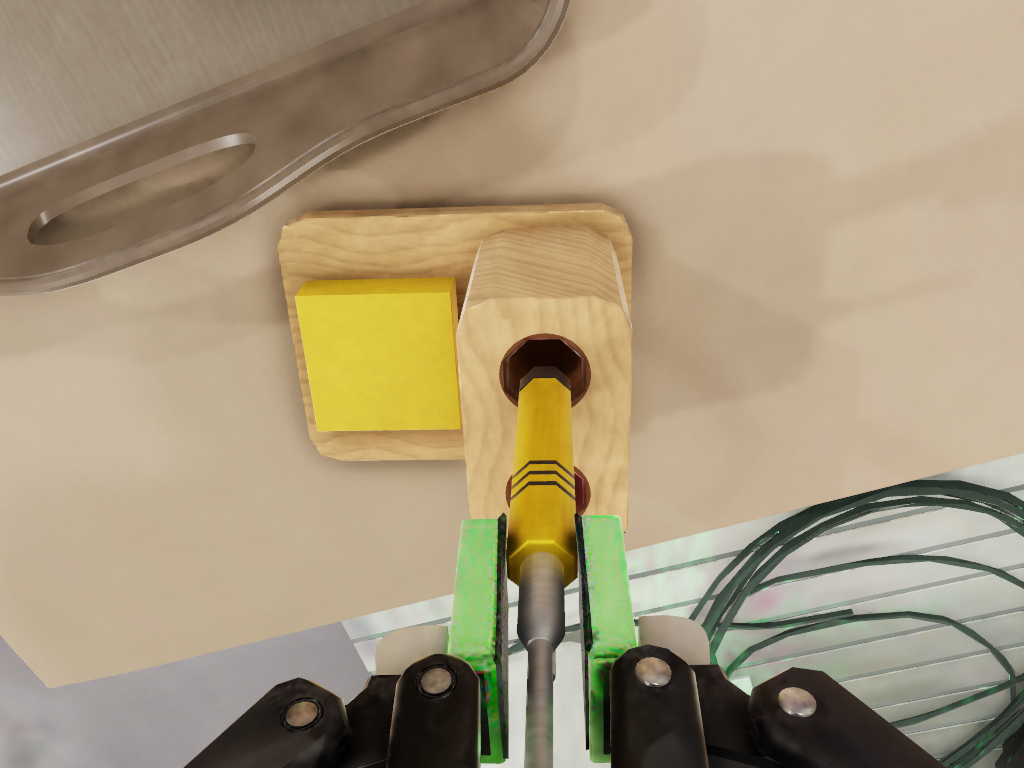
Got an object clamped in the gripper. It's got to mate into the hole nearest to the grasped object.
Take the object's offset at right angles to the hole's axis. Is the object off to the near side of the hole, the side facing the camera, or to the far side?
far
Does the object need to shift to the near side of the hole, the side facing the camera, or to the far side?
near
